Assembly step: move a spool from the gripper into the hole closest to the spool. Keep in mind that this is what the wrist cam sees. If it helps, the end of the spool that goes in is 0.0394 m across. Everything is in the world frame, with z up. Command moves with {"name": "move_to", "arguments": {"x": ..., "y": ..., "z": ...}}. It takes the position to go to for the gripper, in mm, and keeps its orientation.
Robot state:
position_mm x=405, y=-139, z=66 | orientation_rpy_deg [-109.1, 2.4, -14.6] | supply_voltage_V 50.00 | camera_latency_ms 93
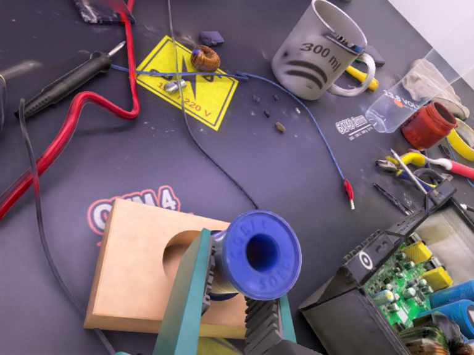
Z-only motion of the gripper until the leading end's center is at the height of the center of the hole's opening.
{"name": "move_to", "arguments": {"x": 405, "y": -139, "z": 49}}
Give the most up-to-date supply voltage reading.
50.00 V
